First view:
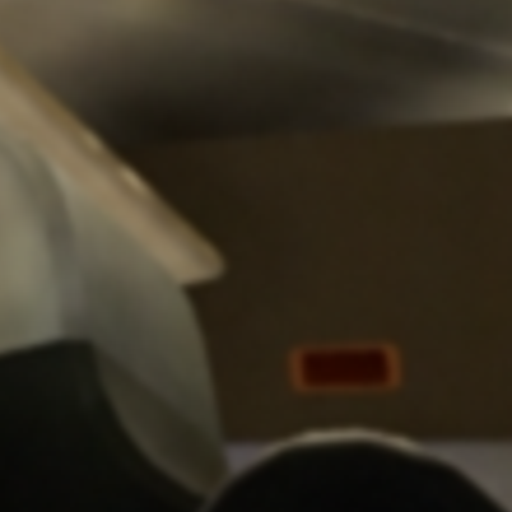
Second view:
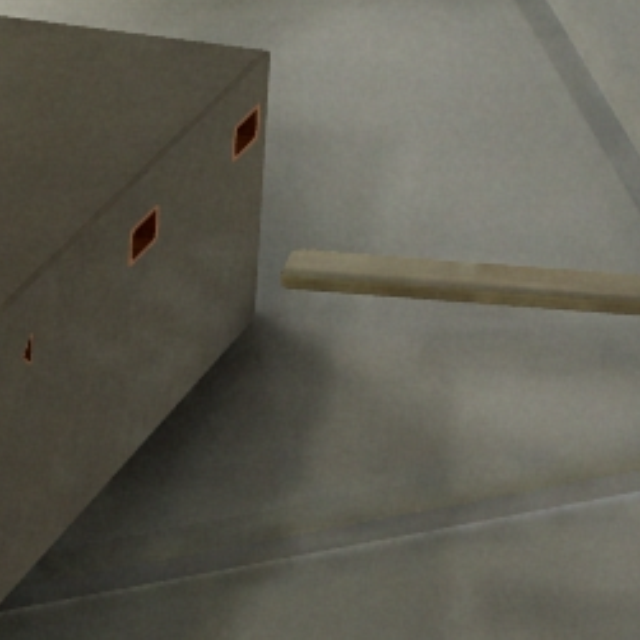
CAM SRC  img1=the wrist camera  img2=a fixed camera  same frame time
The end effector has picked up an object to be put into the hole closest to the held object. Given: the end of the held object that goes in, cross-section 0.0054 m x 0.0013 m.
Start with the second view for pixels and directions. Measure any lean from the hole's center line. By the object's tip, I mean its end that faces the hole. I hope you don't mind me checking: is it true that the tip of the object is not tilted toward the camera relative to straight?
No
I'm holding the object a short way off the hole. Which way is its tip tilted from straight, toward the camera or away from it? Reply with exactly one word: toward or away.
toward
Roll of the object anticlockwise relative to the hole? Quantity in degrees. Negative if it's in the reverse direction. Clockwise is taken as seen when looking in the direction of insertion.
8.2
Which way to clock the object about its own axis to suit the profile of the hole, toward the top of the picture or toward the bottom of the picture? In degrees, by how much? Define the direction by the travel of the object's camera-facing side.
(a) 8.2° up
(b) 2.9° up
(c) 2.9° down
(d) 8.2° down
a
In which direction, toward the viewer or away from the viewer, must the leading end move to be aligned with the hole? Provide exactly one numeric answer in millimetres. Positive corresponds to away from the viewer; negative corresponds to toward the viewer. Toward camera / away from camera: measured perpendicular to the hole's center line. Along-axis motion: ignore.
-9.6
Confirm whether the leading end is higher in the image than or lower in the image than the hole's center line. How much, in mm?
Lower, 1.0 mm
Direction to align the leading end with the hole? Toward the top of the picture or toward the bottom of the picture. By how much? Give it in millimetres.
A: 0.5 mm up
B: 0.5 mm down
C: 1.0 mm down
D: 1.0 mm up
D
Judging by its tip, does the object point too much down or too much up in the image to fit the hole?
down
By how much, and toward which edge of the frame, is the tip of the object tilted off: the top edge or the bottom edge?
3.9° toward the bottom edge
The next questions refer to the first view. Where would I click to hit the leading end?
[194, 273]
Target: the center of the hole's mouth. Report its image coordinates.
[344, 367]
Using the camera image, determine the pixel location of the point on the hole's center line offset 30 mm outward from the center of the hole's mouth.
[231, 218]
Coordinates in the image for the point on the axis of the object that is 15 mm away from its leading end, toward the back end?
[122, 210]
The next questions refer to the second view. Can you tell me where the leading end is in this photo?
[286, 268]
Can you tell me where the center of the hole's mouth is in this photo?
[144, 235]
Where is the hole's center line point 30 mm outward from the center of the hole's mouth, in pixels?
[515, 288]
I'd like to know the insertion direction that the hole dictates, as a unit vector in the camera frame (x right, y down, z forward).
[-0.94, -0.12, 0.31]
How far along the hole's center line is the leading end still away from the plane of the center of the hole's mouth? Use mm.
9.6 mm
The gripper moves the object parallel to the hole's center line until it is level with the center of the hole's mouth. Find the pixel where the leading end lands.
[172, 252]
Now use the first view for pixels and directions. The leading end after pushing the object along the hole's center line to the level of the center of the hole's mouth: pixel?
[230, 316]
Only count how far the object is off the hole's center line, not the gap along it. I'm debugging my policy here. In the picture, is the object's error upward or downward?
Upward
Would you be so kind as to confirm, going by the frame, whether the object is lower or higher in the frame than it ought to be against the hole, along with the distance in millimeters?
Higher, 5.1 mm
